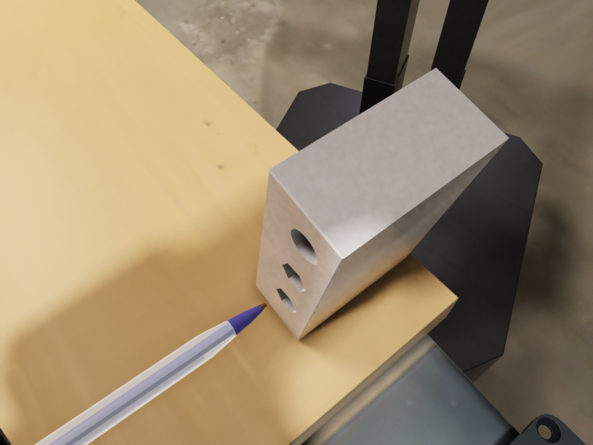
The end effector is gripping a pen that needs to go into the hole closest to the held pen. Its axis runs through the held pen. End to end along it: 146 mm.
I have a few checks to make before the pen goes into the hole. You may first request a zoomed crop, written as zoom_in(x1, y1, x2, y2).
zoom_in(150, 220, 340, 410)
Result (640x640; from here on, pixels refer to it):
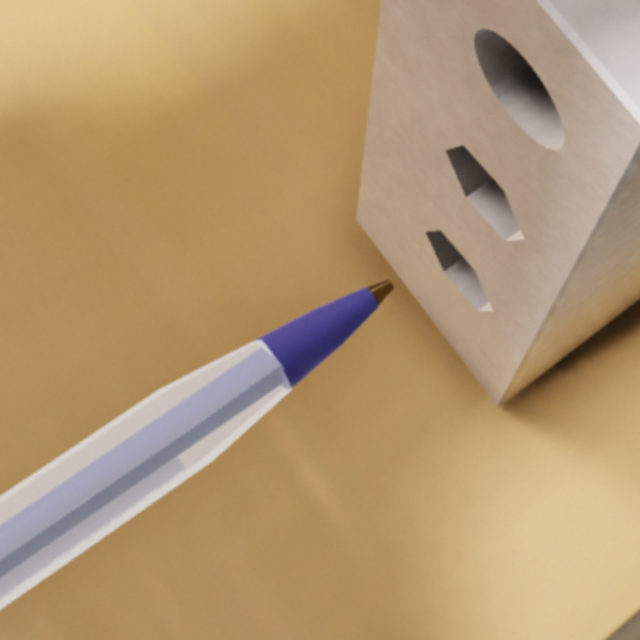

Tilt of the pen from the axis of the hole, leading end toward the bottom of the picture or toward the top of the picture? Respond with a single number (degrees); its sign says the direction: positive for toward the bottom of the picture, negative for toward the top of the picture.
1.4

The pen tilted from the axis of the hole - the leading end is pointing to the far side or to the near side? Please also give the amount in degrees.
4.4° to the far side

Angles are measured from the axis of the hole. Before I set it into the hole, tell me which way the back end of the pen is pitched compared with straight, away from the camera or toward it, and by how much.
Toward the camera by 4.4°

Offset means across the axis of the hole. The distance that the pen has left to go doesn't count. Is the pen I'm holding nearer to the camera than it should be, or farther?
It's farther than it should be.

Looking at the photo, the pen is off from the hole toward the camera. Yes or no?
No
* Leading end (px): (392, 283)
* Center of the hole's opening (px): (484, 194)
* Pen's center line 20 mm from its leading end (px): (205, 411)
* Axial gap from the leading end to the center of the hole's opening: 10.6 mm
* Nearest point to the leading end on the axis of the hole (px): (389, 261)
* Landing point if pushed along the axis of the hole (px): (484, 216)
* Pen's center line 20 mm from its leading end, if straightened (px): (206, 416)
